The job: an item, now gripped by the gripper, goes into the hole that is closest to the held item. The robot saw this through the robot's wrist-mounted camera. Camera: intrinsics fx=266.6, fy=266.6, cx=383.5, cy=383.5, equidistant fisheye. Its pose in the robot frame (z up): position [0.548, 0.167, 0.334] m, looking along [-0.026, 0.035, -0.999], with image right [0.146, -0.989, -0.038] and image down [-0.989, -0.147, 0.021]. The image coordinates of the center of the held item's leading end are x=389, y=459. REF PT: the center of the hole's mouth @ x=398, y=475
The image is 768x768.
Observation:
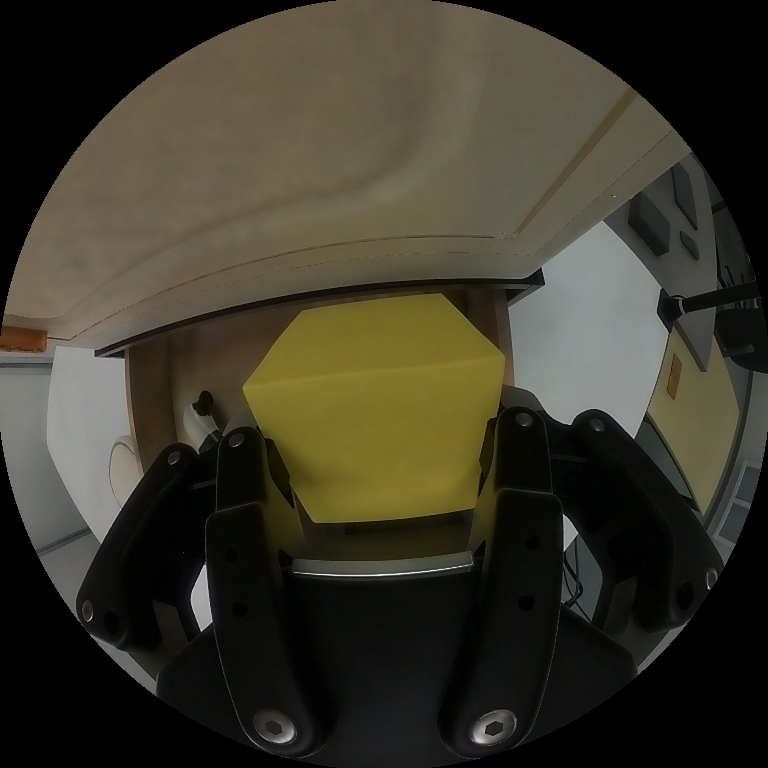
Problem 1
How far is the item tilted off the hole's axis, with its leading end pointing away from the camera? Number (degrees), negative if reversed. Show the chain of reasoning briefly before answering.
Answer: If it were straight, the item would be seen about 49° from end-on
It's seen about 42° from end-on
Its back end leans 49 - 42 = 7° nearer to the camera, so its leading end points further from the camera
Answer: 7

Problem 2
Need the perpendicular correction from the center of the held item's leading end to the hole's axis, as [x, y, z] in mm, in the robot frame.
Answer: [1.4, -2.7, -1.6]

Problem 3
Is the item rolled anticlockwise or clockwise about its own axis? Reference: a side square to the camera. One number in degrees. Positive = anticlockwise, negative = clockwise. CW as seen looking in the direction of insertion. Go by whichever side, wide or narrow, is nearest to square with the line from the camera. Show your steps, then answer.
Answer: Across its leading end, its midline runs from x=322, y=464 to x=457, y=450
Square to the camera, that would run from x=322, y=467 to x=456, y=448
So it's rolled about 3° clockwise
Answer: -3

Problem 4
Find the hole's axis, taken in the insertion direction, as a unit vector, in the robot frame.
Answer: [-0.89, -0.23, -0.40]

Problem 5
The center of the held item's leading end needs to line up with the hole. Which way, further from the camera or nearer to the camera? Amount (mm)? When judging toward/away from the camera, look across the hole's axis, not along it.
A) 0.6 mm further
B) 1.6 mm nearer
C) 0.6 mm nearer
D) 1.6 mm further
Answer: D

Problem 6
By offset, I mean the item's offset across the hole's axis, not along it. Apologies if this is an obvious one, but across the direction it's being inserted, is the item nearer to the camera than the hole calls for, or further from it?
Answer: nearer

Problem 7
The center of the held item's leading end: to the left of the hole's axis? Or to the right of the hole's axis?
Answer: Left

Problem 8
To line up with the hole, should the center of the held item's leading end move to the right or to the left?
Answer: Right

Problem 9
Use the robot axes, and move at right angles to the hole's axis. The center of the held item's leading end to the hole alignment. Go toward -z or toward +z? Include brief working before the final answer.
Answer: Move to the right ≈ 3.0 mm, along [0.27, -0.96, -0.04]
Move further from the camera ≈ 1.6 mm, along [0.37, 0.15, -0.92]
z: 3.0 × -0.04 + 1.6 × -0.92 = -1.6 mm
Answer: -z

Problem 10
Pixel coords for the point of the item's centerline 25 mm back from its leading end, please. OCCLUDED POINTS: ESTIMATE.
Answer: x=382, y=414

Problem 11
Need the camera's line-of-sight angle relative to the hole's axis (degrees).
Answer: 46

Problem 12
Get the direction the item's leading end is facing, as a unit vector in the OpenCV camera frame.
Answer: [0.11, 0.84, 0.53]

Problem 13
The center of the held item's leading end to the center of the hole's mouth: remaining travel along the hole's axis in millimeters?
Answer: 12.0 mm

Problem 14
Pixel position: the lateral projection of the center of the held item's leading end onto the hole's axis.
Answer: x=396, y=456

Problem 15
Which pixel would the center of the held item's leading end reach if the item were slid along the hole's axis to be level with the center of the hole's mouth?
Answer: x=392, y=478
